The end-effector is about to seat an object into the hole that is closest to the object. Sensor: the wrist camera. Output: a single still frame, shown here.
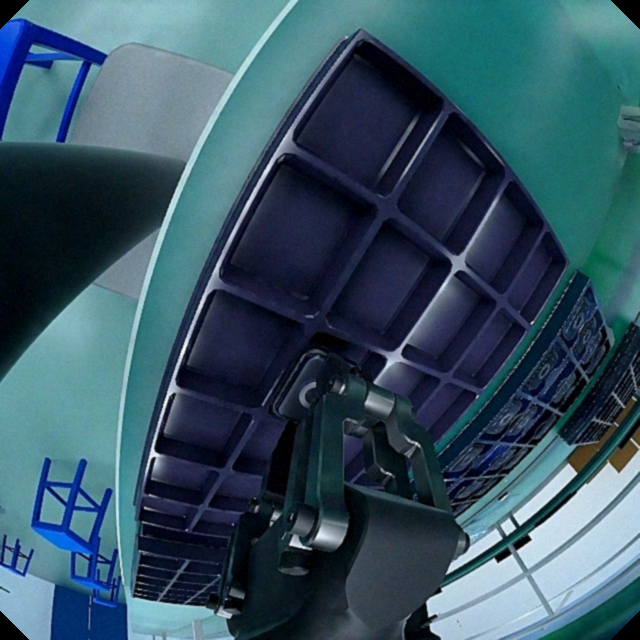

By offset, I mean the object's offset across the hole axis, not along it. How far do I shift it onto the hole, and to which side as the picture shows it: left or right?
6.8 mm to the right

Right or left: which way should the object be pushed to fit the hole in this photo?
It should be pushed to the right.

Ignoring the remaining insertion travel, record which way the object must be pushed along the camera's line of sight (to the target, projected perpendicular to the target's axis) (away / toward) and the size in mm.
Away, 10.5 mm

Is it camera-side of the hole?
Yes.

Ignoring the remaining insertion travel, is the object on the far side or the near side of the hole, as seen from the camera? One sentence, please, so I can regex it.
It is on the near side.

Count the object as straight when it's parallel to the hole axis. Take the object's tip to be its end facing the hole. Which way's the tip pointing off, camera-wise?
Away from the camera.

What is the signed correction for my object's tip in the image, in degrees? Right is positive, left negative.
-7°

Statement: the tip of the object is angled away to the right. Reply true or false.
true

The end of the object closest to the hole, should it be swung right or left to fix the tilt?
It should be swung left.
